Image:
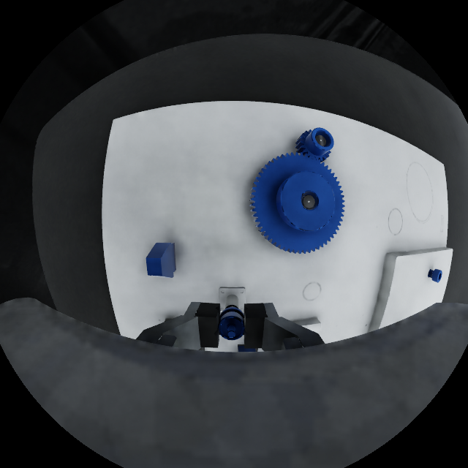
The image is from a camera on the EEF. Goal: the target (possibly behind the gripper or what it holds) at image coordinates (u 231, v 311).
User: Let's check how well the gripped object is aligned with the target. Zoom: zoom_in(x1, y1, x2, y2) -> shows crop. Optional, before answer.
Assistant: zoom_in(190, 280, 290, 380)
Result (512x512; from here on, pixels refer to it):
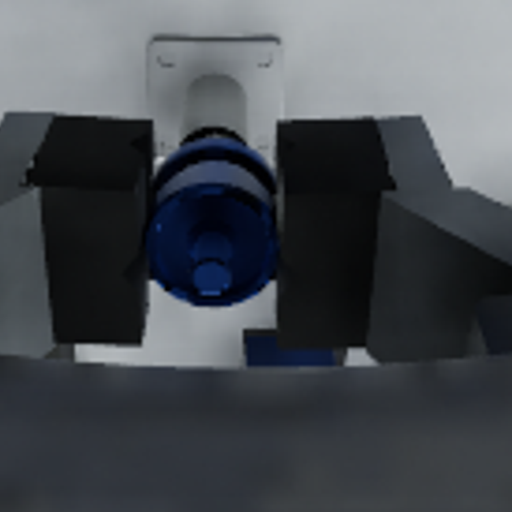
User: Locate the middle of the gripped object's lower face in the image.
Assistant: [215, 197]
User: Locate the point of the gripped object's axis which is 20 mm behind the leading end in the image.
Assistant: [210, 267]
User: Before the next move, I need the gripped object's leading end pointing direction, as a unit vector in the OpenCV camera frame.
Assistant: [0.01, 0.14, 0.99]
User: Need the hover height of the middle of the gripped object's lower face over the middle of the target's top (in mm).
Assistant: 6 mm
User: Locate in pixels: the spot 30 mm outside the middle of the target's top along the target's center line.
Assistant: [208, 323]
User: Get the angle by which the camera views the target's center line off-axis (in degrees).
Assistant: 30°
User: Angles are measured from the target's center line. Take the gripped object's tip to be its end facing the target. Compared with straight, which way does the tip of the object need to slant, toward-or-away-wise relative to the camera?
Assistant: Toward the camera
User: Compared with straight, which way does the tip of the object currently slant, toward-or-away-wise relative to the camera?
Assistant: Away from the camera
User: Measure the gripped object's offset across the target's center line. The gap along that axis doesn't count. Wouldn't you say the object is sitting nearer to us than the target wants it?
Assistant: No
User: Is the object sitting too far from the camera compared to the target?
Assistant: Yes
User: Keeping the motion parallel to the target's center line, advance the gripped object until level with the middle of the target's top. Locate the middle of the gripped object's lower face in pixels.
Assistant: [215, 171]
